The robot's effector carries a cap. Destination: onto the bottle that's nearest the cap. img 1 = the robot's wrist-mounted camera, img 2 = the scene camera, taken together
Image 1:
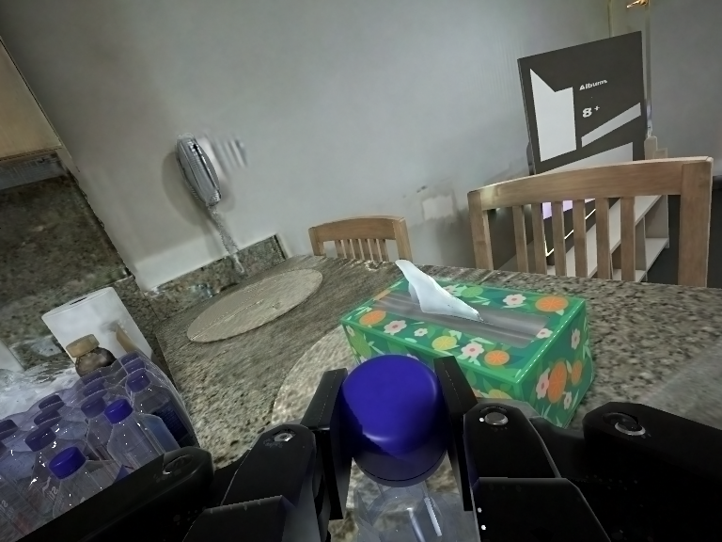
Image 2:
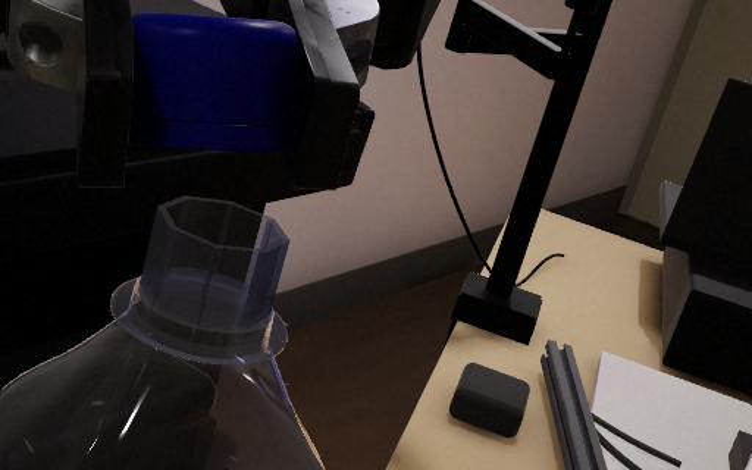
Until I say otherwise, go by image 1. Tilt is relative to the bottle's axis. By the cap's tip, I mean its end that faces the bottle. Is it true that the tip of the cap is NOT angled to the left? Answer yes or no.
no
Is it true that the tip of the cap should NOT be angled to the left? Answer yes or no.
yes
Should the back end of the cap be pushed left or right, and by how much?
Left, 4°
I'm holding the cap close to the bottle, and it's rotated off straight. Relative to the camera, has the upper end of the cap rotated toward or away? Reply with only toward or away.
toward
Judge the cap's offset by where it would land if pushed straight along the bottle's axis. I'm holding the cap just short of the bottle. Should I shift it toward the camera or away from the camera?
I should shift it toward the camera.
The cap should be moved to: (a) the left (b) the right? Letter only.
a
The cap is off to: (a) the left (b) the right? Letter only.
b
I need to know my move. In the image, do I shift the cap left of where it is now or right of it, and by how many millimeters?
Left of it, 9.0 mm
